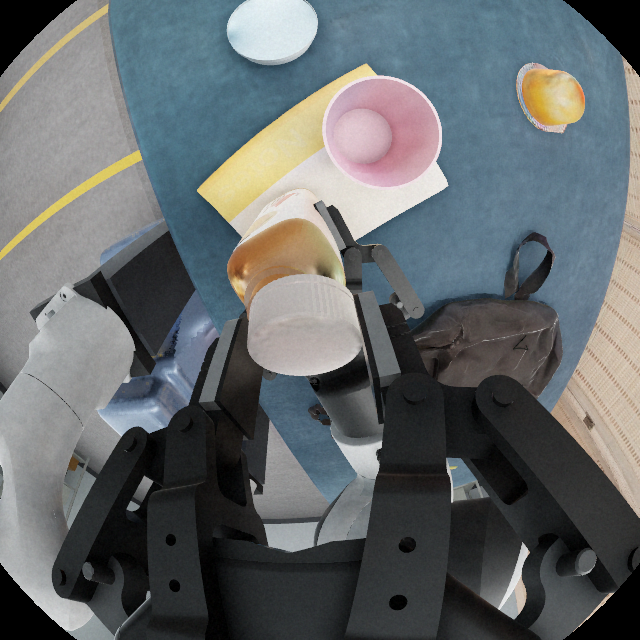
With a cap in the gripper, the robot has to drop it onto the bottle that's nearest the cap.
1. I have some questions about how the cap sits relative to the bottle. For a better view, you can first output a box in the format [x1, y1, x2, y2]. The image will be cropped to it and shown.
[210, 130, 440, 360]
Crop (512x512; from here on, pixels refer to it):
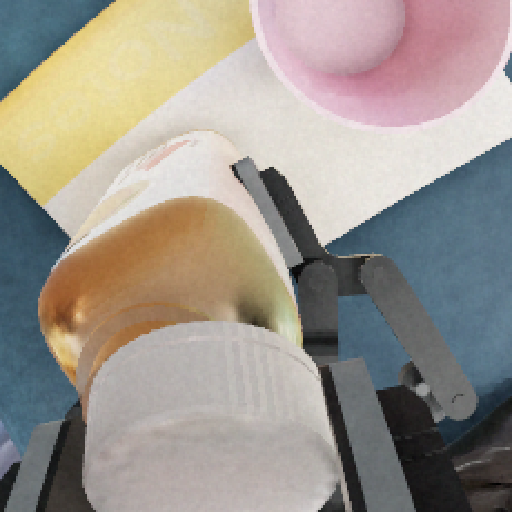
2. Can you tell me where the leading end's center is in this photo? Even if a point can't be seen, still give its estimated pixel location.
(207, 405)
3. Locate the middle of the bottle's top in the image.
(157, 413)
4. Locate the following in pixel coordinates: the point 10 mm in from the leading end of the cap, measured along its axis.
(210, 455)
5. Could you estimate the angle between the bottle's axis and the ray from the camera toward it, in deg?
35
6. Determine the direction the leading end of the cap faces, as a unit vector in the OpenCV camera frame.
[-0.09, -0.80, 0.60]
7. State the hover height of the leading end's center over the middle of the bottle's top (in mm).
18.6
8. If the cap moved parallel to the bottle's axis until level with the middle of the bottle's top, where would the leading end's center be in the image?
(207, 351)
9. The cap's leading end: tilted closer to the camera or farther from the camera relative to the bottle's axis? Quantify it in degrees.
17° closer
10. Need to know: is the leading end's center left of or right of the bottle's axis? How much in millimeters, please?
8.8 mm right
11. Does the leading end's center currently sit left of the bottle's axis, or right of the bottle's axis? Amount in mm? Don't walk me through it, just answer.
8.8 mm right
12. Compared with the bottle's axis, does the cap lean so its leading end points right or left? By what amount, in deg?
5° left
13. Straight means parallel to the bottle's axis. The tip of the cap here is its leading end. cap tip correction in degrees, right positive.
5
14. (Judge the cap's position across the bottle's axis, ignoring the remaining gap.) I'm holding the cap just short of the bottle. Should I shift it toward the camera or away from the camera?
I should shift it away from the camera.
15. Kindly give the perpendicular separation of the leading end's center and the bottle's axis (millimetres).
17.6
